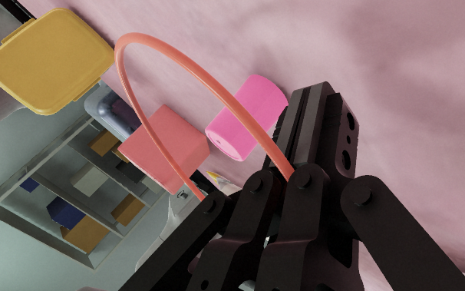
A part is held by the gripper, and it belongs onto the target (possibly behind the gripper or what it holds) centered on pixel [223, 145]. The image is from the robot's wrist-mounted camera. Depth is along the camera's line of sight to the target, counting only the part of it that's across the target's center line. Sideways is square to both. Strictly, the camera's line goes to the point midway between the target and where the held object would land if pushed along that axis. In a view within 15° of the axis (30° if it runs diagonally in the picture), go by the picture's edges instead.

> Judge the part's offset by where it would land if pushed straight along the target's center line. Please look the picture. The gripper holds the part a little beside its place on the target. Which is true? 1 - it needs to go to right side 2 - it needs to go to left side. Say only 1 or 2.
2
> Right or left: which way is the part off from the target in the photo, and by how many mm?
Right, 4.5 mm
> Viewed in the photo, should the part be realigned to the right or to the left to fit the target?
Left
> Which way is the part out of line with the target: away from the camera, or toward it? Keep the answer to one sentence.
It is out of line toward the camera.
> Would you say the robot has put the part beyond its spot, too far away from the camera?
No
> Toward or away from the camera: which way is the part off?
Toward the camera
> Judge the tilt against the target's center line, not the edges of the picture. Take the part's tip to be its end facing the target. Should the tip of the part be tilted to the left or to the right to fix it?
The tip should be tilted to the left.
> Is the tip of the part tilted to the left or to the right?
The tip is tilted to the right.
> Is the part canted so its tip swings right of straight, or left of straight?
Right
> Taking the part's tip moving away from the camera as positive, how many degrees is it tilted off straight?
5°
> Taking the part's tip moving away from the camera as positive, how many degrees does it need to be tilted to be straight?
-5°
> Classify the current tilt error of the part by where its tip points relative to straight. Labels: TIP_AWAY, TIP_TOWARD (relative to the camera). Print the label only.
TIP_AWAY
